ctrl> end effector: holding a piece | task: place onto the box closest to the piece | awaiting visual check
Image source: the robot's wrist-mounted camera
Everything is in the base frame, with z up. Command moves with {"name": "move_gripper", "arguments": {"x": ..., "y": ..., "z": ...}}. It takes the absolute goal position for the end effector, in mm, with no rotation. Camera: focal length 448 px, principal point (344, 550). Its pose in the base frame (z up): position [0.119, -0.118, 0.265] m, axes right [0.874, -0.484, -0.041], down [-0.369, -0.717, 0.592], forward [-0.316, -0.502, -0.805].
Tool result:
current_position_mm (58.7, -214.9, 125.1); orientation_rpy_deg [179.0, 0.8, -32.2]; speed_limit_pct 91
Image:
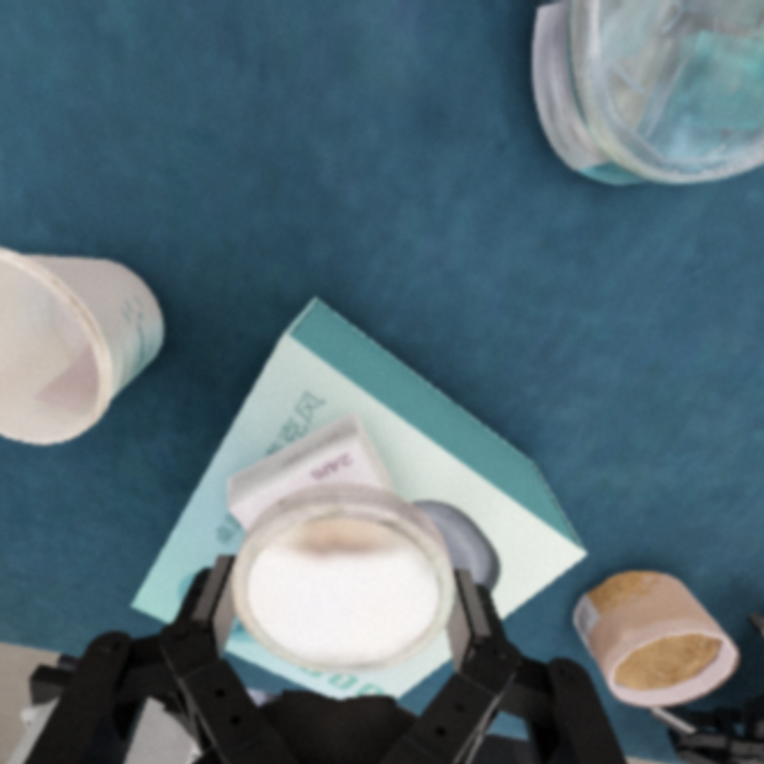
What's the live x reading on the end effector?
58.7 mm
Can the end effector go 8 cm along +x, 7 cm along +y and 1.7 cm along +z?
{"name": "move_gripper", "arguments": {"x": 138.7, "y": -144.9, "z": 142.1}}
